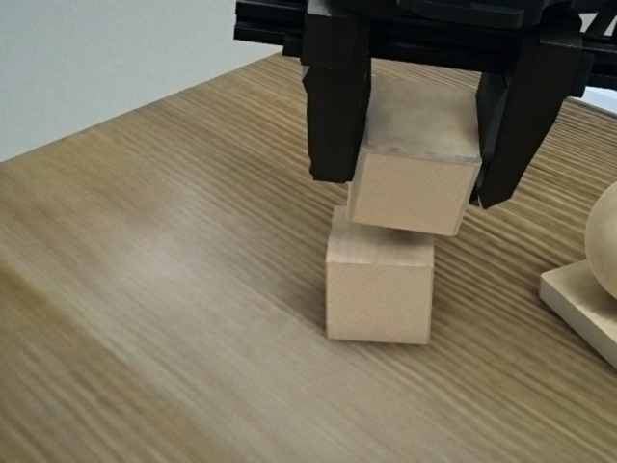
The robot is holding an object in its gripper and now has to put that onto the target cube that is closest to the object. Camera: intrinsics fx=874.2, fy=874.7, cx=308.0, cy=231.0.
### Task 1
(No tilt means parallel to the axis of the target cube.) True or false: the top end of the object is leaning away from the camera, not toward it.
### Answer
False
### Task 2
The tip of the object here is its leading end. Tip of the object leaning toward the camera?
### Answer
No
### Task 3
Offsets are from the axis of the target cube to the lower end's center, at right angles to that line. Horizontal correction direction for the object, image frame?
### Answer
left
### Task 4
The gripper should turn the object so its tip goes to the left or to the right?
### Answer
So the tip goes to the right.
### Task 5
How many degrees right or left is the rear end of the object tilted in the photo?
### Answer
8° right.
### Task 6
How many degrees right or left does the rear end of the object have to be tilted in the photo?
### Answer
8° left.
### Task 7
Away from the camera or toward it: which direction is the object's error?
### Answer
Away from the camera.
